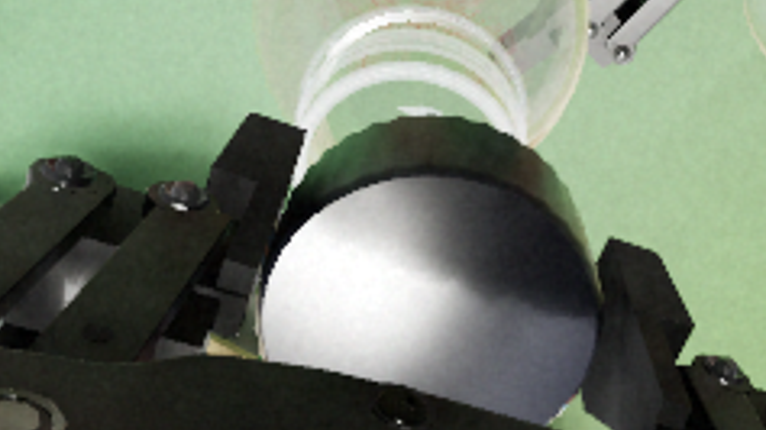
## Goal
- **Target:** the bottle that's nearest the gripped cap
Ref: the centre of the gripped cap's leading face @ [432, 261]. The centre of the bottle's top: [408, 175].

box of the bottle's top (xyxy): [289, 65, 524, 274]
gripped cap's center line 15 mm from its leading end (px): [431, 318]
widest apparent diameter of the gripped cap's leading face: 310 px
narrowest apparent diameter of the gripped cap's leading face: 276 px
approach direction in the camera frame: [-0.04, -0.50, 0.87]
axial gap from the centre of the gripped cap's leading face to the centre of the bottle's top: 17 mm
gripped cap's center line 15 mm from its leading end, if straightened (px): [429, 328]
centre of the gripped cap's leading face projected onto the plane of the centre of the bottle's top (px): [435, 200]
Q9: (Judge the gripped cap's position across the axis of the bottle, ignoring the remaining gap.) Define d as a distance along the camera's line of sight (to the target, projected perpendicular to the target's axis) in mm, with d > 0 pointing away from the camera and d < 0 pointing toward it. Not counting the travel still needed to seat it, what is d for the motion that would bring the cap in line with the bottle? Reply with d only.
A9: -4
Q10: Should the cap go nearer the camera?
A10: Yes
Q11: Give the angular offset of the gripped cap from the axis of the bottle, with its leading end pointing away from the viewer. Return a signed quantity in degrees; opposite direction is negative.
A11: 5
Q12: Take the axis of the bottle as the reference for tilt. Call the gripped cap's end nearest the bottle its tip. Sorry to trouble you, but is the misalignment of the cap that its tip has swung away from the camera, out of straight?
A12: Yes
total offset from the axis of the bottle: 6 mm
